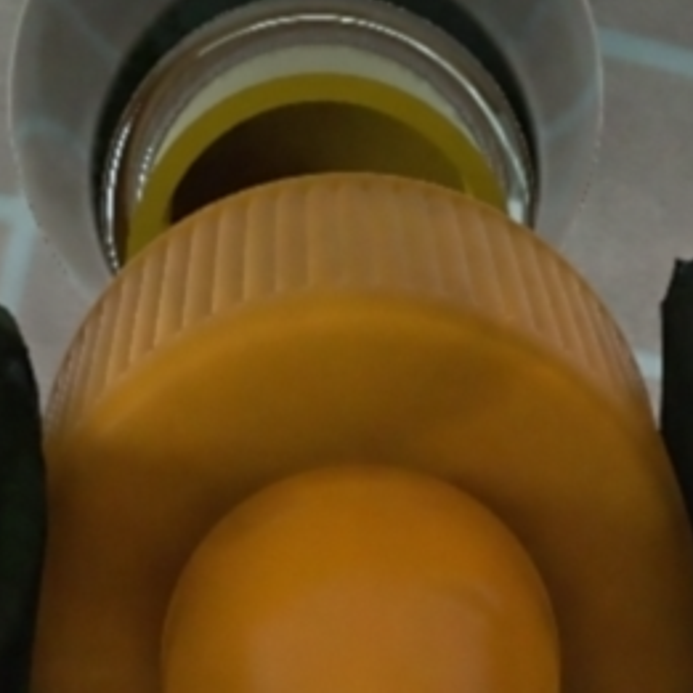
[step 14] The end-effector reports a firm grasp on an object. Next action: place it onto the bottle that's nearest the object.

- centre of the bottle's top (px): (321, 268)
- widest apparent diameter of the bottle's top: 394 px
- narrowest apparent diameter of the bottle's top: 387 px
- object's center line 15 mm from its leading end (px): (359, 609)
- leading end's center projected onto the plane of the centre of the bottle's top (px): (330, 307)
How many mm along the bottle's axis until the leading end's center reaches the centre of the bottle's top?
Unclear from nearly end-on: about 19 to 36 mm. A side view would settle it.
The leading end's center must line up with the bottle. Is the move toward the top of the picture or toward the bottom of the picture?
up
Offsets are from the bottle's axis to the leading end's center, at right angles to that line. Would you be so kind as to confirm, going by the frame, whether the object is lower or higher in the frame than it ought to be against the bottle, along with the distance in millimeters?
Lower, 2.5 mm
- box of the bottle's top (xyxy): [126, 72, 518, 464]
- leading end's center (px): (348, 476)
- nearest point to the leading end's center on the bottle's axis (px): (336, 426)
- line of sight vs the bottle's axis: 13.7°
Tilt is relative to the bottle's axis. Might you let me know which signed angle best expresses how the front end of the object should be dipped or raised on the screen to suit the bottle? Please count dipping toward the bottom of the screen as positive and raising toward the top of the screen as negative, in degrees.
+3.2°
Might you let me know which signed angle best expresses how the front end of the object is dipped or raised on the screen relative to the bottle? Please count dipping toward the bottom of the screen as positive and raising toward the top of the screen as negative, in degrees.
-3.2°
